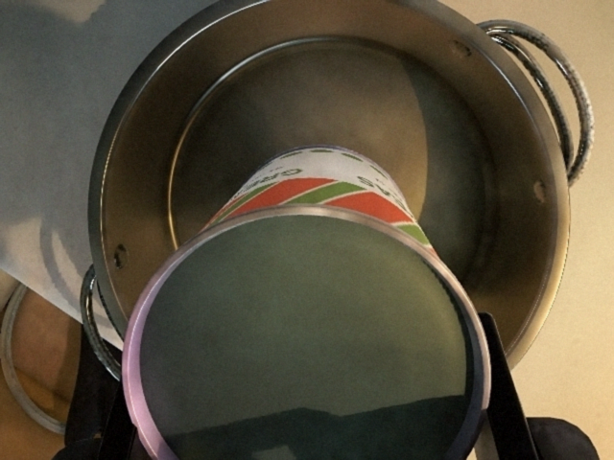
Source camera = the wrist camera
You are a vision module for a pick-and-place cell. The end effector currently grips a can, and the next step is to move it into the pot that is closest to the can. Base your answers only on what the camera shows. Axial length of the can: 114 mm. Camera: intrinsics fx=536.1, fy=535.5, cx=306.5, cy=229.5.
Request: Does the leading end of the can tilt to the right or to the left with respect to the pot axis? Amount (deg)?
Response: 1° left

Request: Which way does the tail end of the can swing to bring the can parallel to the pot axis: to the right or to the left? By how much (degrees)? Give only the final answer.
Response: 1° left

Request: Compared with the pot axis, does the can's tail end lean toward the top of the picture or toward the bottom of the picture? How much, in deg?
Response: 6° down

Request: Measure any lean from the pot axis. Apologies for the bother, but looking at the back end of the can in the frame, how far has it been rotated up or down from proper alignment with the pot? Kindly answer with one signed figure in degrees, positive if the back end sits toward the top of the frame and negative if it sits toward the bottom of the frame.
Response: -6°

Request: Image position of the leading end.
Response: [319, 237]

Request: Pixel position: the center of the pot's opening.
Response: [322, 229]

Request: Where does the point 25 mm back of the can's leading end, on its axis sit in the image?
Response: [317, 255]

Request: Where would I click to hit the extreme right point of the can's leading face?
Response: [412, 237]

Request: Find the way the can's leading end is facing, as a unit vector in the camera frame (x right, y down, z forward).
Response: [0.05, -0.25, 0.97]

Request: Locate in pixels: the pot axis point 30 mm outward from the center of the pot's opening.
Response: [318, 240]

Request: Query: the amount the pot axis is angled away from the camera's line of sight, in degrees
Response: 9

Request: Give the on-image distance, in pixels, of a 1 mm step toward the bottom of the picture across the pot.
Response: 2.2

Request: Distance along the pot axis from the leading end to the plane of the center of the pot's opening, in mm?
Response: Can't tell exactly when looking along the axis: probably 4 to 29 mm. A look from the side would help.

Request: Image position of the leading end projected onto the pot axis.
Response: [319, 238]
